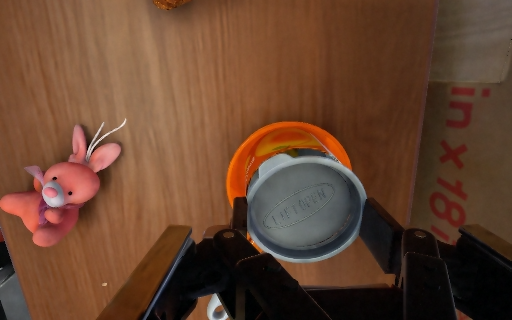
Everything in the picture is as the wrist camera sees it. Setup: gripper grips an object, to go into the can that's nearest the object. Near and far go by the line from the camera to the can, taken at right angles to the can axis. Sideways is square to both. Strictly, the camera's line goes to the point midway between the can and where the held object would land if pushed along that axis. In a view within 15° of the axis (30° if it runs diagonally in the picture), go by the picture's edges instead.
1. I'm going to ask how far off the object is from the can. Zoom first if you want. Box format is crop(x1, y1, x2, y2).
crop(180, 100, 400, 320)
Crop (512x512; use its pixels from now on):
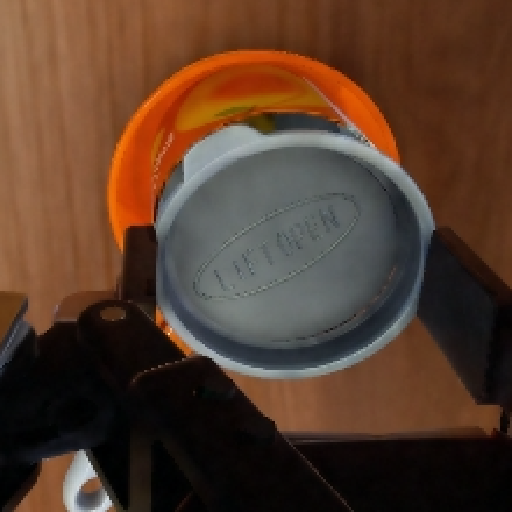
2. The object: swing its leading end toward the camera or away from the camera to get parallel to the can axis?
away
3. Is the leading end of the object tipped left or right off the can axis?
right
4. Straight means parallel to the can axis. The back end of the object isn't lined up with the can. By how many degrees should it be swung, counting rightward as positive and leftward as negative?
+3°
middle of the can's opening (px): [276, 226]
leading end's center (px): [285, 245]
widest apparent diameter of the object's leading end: 251 px
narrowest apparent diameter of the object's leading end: 214 px
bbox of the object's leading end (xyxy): [160, 130, 410, 346]
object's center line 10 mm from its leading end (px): [292, 268]
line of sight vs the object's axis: 33°
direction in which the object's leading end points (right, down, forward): [-0.03, -0.38, 0.92]
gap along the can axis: 1.2 cm
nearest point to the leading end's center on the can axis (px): [285, 247]
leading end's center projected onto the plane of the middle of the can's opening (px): [276, 224]
